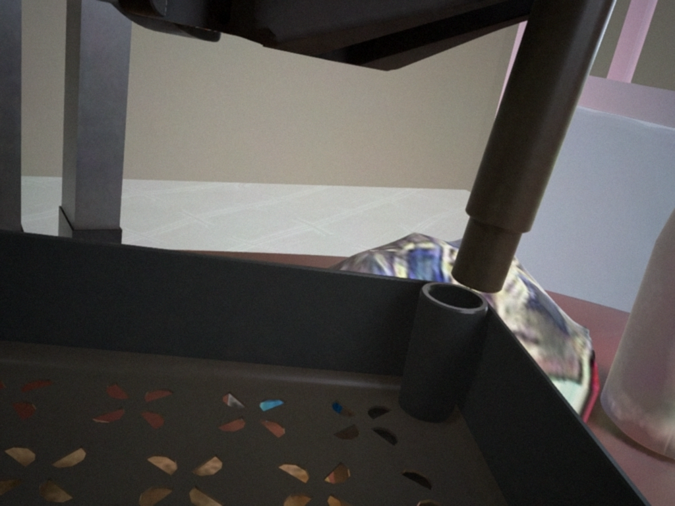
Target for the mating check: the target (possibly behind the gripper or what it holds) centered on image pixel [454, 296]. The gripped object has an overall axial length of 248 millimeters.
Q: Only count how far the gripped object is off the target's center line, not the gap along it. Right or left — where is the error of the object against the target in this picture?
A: Right
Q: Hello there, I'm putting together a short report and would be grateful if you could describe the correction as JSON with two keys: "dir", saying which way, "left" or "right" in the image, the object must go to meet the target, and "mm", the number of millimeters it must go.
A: {"dir": "left", "mm": 4.2}
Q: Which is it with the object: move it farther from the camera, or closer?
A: Move it closer to the camera, 1.3 mm.
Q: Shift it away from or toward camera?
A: Toward
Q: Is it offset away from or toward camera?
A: Away
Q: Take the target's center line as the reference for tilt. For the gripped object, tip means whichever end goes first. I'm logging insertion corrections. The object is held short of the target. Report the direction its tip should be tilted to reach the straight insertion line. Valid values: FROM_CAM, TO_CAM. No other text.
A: FROM_CAM
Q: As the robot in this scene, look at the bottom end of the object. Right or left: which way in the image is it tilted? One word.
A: left
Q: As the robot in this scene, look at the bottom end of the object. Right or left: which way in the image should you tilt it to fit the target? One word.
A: right
